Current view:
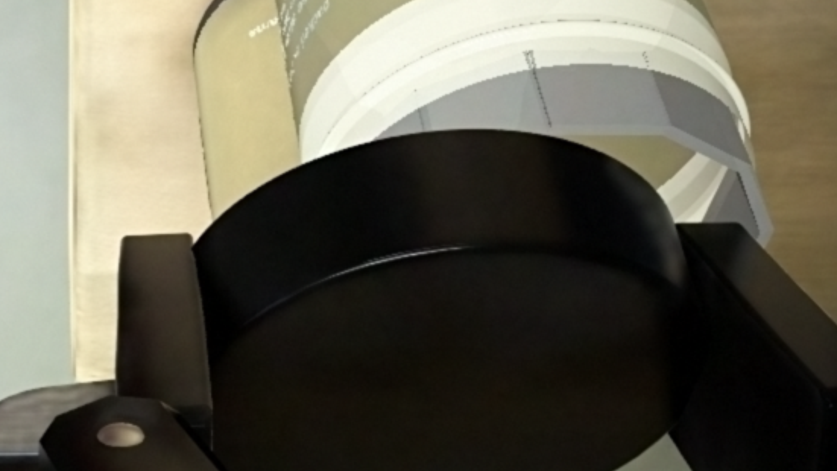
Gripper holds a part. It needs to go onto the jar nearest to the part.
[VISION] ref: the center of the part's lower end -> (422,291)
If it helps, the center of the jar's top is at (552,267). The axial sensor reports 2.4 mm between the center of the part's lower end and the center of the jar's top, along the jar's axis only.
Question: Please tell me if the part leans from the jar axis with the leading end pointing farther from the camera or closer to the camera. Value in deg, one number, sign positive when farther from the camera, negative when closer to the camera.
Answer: 0
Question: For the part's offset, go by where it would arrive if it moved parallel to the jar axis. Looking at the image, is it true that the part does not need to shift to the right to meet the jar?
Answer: No
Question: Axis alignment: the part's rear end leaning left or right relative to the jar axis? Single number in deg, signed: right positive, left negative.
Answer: 0
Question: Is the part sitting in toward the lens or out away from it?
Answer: in
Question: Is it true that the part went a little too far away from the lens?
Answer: No
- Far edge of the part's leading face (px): (460,416)
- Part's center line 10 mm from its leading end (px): (440,376)
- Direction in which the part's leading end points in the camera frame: [-0.07, -0.72, 0.69]
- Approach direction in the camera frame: [-0.08, -0.72, 0.69]
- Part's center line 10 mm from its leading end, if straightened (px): (440,376)
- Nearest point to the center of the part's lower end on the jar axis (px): (557,286)
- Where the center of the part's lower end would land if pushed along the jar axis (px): (418,271)
